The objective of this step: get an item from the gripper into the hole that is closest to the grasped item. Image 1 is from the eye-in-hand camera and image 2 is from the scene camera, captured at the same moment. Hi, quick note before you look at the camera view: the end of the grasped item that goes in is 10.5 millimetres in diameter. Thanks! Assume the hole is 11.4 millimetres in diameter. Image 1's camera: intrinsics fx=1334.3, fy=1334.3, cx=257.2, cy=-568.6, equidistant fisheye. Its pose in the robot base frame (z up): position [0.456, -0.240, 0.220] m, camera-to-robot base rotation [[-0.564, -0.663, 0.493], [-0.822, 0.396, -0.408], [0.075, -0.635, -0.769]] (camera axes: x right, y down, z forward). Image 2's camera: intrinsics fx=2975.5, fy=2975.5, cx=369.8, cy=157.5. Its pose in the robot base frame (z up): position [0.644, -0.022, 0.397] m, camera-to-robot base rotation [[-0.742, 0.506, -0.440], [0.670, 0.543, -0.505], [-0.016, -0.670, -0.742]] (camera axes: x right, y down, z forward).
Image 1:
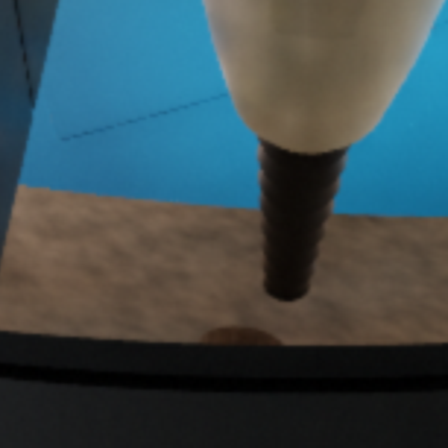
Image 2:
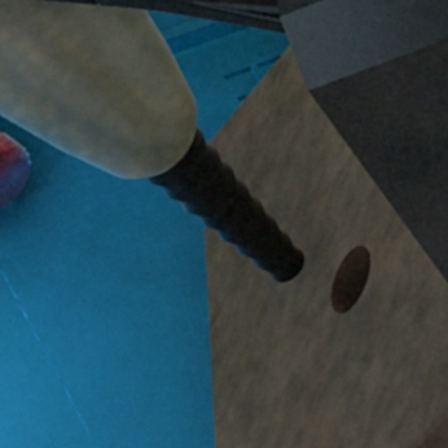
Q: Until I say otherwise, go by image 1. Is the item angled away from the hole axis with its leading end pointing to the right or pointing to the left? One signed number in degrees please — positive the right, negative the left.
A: 1.2
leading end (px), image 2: (287, 265)
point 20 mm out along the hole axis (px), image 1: (260, 222)
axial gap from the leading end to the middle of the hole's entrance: 7.1 mm

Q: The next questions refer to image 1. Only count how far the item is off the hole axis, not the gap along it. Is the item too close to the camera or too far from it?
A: Too far
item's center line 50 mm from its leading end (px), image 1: (315, 39)
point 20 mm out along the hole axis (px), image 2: (242, 237)

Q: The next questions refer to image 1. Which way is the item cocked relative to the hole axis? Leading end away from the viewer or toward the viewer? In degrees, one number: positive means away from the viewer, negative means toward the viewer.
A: 27.3
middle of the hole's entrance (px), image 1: (242, 349)
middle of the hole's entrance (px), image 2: (350, 279)
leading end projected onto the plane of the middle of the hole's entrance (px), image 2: (325, 279)
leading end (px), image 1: (286, 282)
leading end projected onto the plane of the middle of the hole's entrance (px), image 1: (280, 324)

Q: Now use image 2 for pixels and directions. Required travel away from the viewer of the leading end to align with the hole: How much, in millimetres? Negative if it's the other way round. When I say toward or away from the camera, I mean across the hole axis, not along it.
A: -8.6

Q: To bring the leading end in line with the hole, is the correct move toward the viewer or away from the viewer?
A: toward

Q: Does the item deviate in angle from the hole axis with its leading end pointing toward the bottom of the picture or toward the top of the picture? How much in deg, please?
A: down, 16.2°

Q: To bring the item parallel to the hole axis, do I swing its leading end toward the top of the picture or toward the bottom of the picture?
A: up
